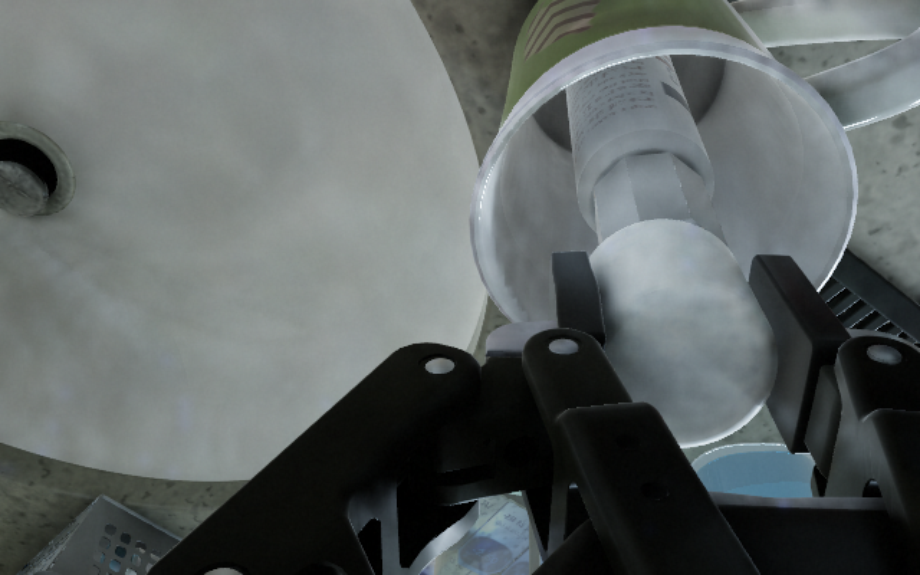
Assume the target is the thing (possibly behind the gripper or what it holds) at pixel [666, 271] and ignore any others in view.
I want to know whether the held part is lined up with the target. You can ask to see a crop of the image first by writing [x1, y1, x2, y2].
[370, 125, 820, 575]
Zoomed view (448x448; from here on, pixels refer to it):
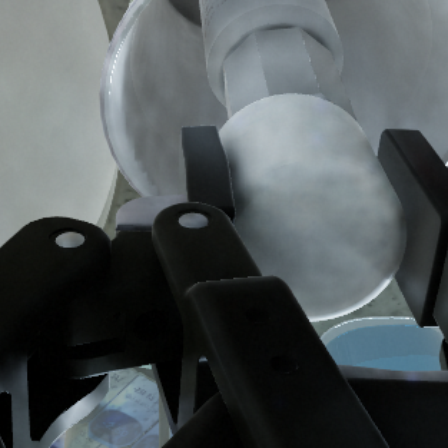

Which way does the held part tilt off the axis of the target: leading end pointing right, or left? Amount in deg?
left, 3°

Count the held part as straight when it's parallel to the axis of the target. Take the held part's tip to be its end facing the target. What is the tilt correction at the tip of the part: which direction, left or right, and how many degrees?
Right, 3°

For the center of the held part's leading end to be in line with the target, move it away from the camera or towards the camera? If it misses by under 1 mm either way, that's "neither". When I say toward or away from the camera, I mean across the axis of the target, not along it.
away

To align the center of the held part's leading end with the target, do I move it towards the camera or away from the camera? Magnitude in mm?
away, 5 mm

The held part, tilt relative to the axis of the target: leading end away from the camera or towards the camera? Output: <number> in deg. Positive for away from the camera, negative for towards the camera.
12

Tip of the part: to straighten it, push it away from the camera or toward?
Toward
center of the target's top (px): [295, 145]
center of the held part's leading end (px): [286, 167]
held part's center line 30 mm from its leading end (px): [310, 234]
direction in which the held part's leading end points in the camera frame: [0.07, -0.40, 0.91]

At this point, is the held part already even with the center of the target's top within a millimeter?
no
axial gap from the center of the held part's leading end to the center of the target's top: 14 mm
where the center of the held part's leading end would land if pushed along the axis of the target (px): [277, 130]
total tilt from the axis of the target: 12°
